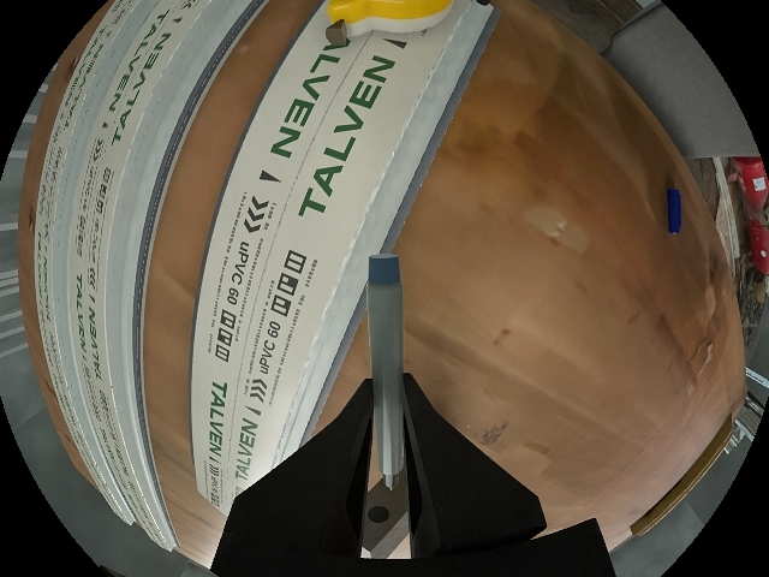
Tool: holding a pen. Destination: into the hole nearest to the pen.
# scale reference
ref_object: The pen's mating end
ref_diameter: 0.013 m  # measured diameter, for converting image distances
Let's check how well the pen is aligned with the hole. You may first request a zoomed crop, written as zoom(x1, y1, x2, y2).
zoom(330, 410, 460, 540)
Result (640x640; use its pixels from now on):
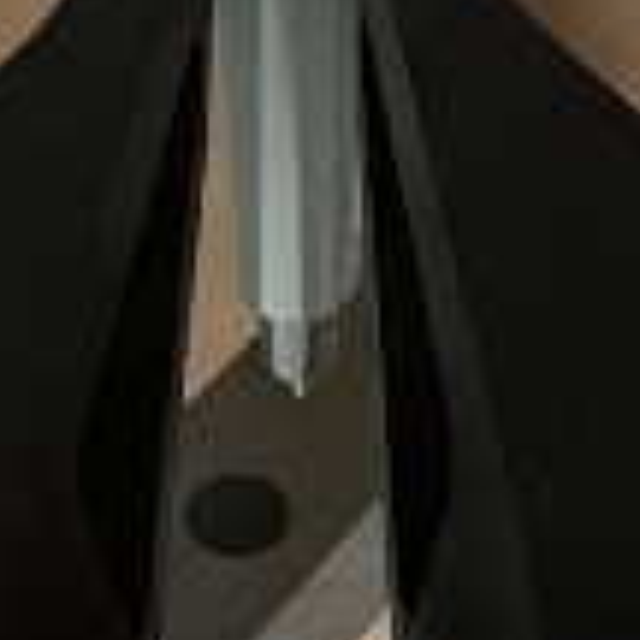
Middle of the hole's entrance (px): (237, 514)
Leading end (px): (299, 390)
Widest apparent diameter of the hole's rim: 108 px
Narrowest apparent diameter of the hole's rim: 84 px
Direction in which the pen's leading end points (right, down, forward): [0.03, 0.97, 0.26]
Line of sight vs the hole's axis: 28 degrees
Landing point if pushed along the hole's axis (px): (298, 525)

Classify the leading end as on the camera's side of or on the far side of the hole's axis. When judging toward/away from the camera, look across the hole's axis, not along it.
Camera's side

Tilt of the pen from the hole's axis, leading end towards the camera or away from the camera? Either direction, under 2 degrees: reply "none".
none

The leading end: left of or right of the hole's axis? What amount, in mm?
Right, 8.3 mm

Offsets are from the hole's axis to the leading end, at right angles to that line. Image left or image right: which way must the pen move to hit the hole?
Image left
